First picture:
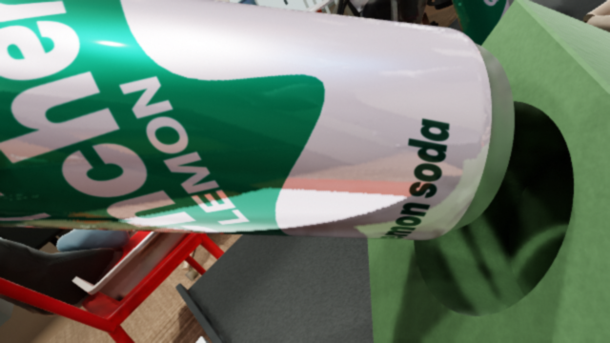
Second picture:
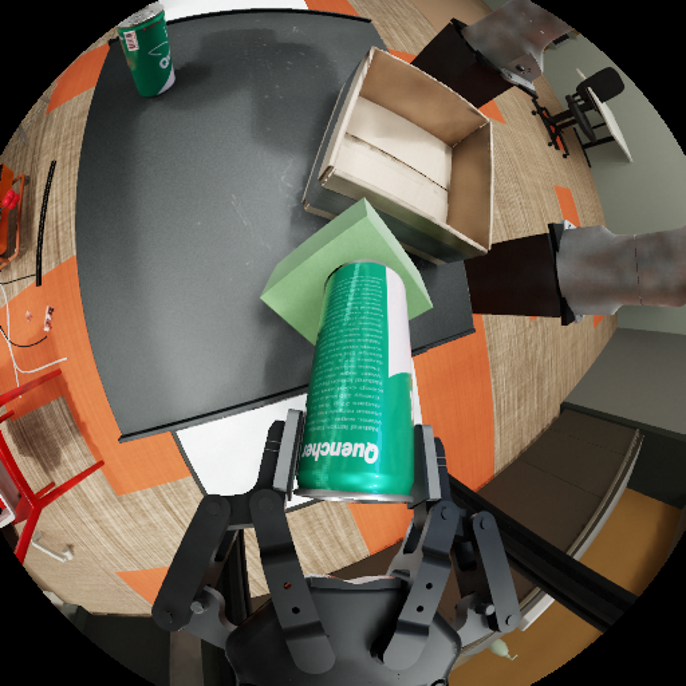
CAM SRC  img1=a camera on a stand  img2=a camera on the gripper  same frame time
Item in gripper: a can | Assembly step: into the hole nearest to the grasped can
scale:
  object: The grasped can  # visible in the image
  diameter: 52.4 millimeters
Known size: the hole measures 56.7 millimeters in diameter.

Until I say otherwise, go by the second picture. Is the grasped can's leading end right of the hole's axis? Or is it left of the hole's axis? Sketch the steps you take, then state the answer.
Leading end at [366, 285], hole at [361, 294]
Gap along the axis ≈ 11.2 mm
Pushed straight in, it lands at [365, 277]
Its miss has a component of 5.1 px right
Scale that way ≈ 1.38 px/mm
Offset = 5.1 / 1.38 = 3.7 mm
Final answer: Right
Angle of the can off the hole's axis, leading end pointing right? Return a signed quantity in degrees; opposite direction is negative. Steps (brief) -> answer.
Leading end at [366, 285]
50 mm back along its center line: [363, 346]
If it were straight, that would be at [368, 334]
The difference has a component of 6.2 px left
At about 1.84 px/mm, that's 6.2 / 1.84 = 3.4 mm
Its rear end leans asin(3.4 / 50) = 4° that way, so its leading end points right
Final answer: 4
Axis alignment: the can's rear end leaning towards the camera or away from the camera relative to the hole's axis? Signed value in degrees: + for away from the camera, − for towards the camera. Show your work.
If it were straight, the can would be seen about 31° from end-on
It's seen about 42° from end-on
Its rear end leans 42 - 31 = 11° away from the camera, so its leading end points towards the camera
Final answer: 11
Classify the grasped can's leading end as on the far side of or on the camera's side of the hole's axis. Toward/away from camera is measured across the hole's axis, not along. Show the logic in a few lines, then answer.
The second picture: leading end at [366, 285], hole at [361, 294]
The first picture: leading end at [450, 139], hole at [470, 203]
Let g be the gap along the axis, d the offset away from the second picture's camera, and s the offset to the right in the second picture
s ≈ 3.7 mm
In the second picture it looks -6.1 mm out along the axis: 0.54 g + 0.84 d - 0.01 s = -6.1
In the first picture it looks 8.8 mm out along the axis: 0.81 g - 0.13 d - 0.57 s = 8.8
Solving: g = 11.2 mm, d = -14.4 mm
Final answer: Camera's side
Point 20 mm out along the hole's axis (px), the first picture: [403, 185]
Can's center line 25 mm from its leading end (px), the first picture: [357, 132]
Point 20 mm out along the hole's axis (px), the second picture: [361, 310]
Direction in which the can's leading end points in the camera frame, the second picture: [0.09, -0.81, 0.58]
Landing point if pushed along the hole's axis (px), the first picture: [487, 150]
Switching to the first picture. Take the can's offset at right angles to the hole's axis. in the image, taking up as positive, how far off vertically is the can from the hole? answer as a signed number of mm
+14.8 mm
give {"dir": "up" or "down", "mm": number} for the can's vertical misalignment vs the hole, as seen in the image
{"dir": "up", "mm": 14.8}
